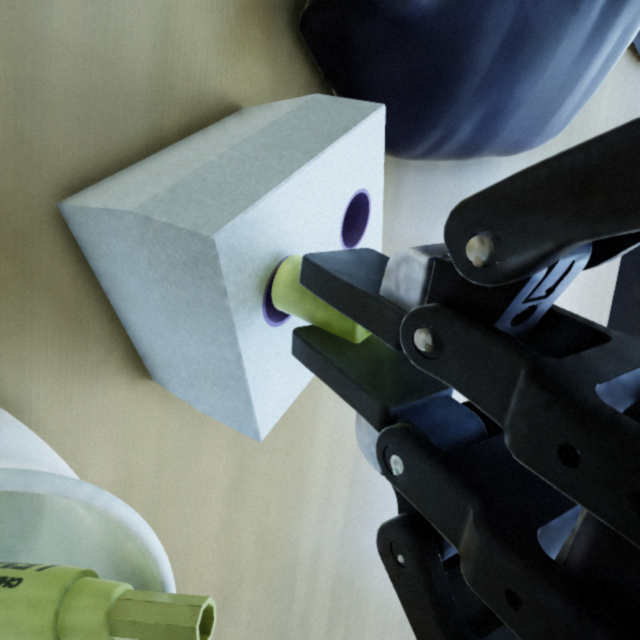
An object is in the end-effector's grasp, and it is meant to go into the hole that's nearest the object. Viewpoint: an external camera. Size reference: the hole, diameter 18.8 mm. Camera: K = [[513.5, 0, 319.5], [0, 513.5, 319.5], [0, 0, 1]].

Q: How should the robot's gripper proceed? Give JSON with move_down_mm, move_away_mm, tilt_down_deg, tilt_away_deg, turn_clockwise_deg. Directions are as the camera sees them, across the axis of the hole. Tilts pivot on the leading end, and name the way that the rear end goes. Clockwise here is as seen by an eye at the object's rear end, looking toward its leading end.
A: {"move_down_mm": 2.7, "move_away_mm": 5.8, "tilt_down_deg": 0, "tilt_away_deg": 0, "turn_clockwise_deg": 0}

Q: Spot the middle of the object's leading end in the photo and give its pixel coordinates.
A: (288, 282)

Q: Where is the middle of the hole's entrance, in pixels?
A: (285, 291)

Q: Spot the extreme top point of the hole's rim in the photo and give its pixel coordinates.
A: (296, 259)

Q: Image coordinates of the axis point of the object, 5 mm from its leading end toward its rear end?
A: (304, 287)

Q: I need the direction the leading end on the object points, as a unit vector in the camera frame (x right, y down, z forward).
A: [-0.84, -0.33, 0.43]

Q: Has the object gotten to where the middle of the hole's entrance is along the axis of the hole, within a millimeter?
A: no

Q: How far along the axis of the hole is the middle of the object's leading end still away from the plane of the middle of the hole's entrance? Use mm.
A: 3.4 mm

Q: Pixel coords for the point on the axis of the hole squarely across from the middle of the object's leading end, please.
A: (295, 294)

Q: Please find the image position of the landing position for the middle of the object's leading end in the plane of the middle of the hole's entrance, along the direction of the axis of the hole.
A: (278, 278)

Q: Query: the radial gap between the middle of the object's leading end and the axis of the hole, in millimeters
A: 6.4 mm
